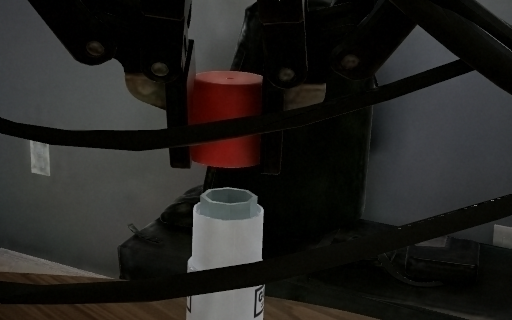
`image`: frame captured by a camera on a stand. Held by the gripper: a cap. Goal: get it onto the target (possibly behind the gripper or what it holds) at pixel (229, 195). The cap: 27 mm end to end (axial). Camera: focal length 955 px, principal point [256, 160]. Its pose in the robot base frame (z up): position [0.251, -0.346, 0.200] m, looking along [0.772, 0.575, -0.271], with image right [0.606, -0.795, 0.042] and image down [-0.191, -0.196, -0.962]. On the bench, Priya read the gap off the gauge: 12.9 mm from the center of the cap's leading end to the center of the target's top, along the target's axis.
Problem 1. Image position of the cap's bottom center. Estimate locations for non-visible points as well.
[227, 156]
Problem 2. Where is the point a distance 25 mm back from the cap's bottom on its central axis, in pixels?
[230, 82]
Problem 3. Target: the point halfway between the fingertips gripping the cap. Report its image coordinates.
[227, 150]
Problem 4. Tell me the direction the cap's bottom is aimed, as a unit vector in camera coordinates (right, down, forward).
[-0.04, 0.96, 0.28]
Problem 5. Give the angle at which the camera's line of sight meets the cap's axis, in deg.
74°
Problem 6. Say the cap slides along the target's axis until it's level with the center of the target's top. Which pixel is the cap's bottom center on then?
[226, 193]
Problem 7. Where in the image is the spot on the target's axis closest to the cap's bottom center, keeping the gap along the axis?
[230, 158]
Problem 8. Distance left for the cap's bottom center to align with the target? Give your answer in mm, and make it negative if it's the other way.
-1.0
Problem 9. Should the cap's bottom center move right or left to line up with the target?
Right
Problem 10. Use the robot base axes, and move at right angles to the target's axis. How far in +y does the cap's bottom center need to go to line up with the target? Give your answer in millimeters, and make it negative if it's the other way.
-2.3
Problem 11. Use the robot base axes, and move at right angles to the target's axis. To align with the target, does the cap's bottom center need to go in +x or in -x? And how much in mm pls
-x, 1.3 mm
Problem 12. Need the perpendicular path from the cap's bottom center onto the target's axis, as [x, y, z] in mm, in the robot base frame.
[-1.3, -2.3, 0.0]
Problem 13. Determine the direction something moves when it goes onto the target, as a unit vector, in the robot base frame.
[0.00, 0.00, -1.00]
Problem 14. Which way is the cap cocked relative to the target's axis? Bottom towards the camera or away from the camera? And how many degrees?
0°
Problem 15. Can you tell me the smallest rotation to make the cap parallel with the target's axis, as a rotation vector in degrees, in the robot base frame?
[0, 0, 0]
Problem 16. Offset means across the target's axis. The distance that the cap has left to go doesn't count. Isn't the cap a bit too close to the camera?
No
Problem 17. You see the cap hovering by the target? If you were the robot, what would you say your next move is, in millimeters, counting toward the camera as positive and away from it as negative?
+2.5 mm
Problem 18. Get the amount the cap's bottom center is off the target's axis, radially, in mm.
2.7 mm
